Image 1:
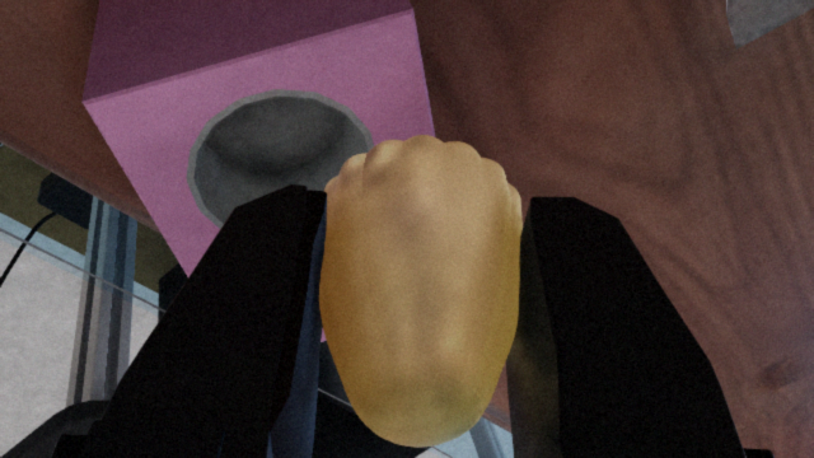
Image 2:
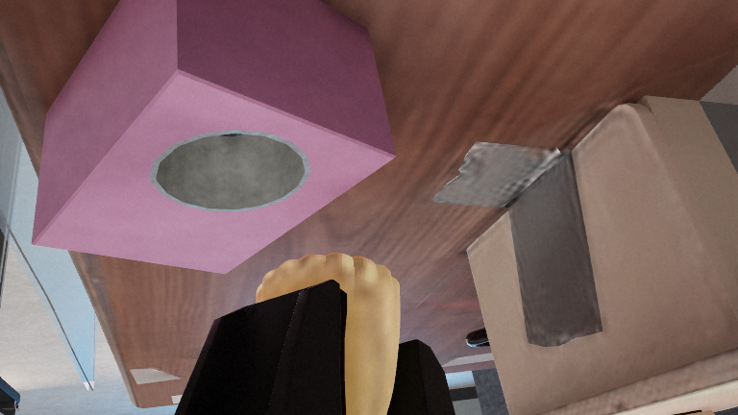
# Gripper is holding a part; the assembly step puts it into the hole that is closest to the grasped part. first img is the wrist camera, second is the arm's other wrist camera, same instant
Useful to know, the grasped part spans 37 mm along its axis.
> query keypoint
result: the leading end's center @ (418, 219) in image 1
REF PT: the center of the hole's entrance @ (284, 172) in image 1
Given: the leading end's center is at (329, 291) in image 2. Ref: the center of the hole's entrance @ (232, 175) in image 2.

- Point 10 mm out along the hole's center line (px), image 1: (290, 207)
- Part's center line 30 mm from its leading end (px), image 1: (417, 376)
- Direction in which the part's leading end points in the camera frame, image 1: [0.01, -0.63, 0.77]
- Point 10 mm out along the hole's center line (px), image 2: (235, 214)
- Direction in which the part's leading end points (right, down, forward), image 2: [-0.06, -0.75, 0.66]
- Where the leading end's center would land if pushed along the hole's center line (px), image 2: (314, 185)
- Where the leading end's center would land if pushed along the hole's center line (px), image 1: (379, 121)
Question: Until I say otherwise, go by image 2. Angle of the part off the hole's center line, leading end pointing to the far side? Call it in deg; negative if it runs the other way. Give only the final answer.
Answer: 14
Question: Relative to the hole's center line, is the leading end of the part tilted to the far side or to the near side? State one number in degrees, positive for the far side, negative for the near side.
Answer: 14
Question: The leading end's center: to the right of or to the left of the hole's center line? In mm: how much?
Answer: Right, 19 mm
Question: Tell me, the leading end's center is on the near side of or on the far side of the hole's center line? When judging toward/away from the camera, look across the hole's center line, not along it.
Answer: Far side
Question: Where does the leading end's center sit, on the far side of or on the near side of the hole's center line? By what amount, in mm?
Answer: Far side, 8 mm
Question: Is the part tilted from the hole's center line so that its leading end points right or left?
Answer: Right
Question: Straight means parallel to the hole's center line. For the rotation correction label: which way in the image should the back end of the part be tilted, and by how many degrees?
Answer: Right, 7°
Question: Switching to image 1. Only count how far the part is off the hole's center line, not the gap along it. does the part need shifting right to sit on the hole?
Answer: no
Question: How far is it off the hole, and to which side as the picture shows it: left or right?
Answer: 19 mm to the right
